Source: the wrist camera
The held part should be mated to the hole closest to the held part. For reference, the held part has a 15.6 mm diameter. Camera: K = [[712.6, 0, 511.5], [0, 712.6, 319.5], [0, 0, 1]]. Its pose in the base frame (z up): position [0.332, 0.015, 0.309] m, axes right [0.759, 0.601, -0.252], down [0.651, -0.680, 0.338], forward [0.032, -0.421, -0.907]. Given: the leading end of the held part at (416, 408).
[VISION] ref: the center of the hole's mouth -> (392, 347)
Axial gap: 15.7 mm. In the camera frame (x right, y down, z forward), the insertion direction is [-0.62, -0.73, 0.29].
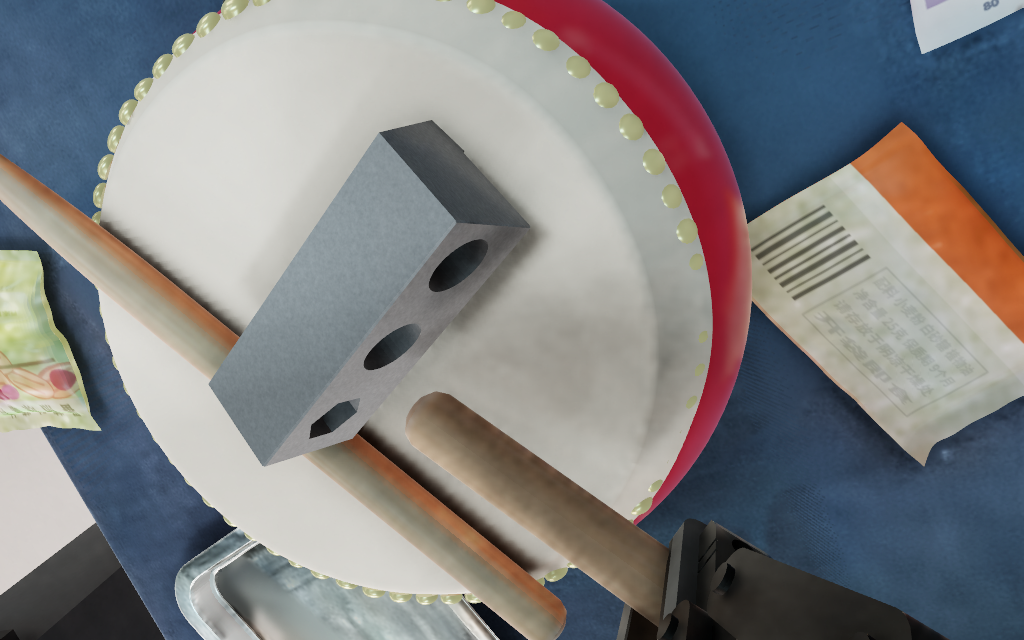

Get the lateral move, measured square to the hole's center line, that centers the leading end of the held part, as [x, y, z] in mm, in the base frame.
[0.1, 5.8, -0.3]
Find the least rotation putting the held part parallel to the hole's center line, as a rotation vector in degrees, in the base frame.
[5, -9, -12]
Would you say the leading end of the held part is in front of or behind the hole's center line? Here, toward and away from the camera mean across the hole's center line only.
behind
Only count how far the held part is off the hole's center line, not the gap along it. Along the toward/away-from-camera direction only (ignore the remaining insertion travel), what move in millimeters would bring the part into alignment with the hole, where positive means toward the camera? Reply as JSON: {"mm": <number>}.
{"mm": 3.2}
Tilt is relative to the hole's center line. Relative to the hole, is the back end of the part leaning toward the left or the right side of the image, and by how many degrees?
Toward the right side, 16 degrees
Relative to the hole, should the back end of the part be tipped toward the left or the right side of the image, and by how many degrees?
Toward the left side, 16 degrees
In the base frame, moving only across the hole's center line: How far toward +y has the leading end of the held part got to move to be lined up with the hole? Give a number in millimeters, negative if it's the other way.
5.8
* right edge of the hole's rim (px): (420, 326)
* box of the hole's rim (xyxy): [363, 323, 421, 370]
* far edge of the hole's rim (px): (399, 356)
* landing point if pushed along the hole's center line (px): (380, 362)
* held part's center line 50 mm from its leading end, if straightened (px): (542, 574)
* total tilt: 16°
